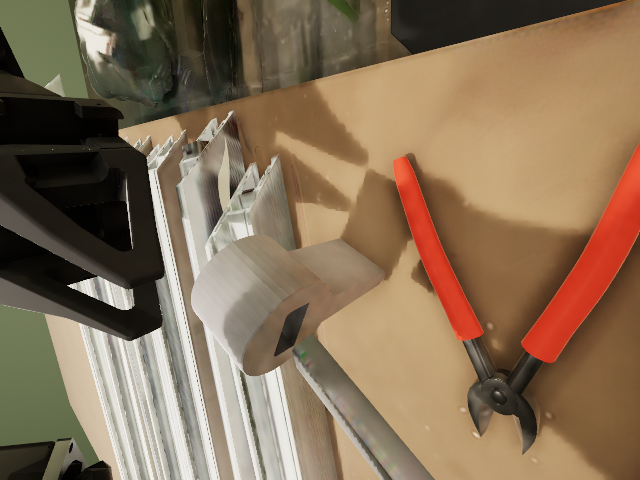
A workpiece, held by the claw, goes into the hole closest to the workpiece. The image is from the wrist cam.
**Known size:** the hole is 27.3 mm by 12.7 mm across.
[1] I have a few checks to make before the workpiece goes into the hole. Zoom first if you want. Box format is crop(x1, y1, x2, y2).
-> crop(210, 240, 450, 480)
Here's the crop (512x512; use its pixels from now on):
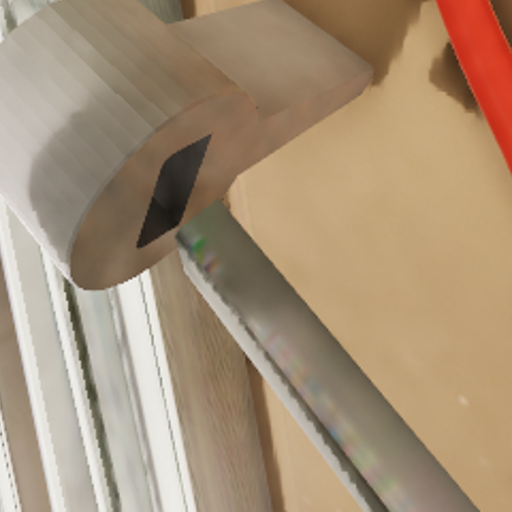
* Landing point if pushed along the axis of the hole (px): (166, 202)
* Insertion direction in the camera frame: [-0.69, -0.53, 0.49]
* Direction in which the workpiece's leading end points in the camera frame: [-0.63, -0.59, 0.50]
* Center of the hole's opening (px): (172, 193)
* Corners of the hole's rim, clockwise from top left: (164, 157), (212, 133), (179, 225), (134, 252)
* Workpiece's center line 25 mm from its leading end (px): (286, 347)
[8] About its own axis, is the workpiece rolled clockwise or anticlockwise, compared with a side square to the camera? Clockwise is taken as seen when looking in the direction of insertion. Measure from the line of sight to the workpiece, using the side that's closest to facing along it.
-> Clockwise
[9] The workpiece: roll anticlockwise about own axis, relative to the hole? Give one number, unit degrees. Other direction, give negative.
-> 27.3
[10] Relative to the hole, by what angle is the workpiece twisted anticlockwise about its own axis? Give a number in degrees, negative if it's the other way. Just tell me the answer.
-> 27.3
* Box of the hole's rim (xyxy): [134, 133, 212, 252]
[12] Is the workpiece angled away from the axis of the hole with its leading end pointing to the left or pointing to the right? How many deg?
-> 5.4 degrees right
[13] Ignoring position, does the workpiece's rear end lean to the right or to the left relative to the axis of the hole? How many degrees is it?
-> 5.4 degrees left
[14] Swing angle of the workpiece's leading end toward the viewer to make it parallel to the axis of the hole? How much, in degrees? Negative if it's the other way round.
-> -0.4
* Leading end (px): (200, 237)
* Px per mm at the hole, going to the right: 5.2
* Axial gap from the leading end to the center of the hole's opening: 10.0 mm
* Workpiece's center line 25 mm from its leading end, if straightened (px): (296, 337)
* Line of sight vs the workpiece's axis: 71.7 degrees
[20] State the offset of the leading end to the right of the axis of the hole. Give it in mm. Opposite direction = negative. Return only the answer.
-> -2.0
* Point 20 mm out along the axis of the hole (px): (243, 265)
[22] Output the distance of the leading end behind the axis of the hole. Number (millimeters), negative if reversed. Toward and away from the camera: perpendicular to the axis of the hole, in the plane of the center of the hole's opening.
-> 1.0
